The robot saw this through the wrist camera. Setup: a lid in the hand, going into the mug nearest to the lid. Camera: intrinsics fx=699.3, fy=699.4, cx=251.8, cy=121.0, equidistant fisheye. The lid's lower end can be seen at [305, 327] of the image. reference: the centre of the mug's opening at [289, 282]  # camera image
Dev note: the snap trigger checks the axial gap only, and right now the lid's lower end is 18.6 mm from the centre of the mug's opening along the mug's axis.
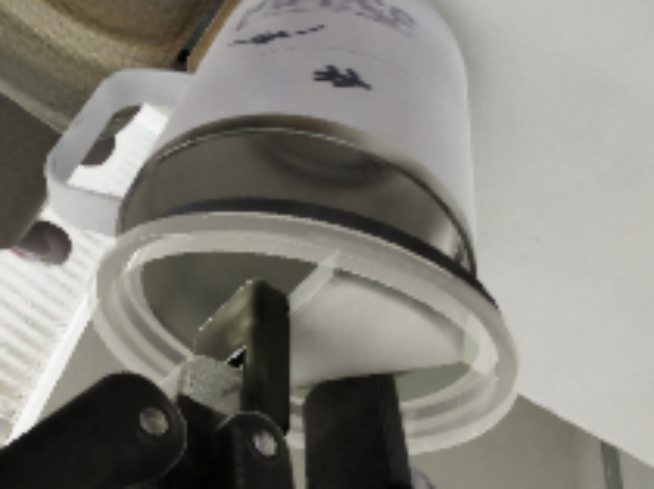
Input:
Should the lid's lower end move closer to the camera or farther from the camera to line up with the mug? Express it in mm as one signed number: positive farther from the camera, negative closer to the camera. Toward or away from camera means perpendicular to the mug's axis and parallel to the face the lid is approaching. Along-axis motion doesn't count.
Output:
8

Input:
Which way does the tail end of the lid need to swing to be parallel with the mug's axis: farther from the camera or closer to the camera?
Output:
Closer

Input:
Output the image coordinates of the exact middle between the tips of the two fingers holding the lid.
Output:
[296, 344]

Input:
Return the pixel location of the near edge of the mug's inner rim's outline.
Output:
[320, 139]

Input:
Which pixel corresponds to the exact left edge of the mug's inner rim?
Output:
[119, 239]

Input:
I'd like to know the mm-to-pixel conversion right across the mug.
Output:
4.2

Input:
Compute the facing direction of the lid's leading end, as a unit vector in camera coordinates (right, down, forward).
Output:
[0.27, -0.67, 0.69]

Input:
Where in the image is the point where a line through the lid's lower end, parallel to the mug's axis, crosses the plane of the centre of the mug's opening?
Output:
[319, 266]

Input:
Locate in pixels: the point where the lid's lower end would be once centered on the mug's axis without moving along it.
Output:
[273, 342]

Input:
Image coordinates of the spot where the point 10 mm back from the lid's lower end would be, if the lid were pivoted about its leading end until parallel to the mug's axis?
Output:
[296, 364]

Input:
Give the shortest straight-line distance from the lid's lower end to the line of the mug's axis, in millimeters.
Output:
10 mm
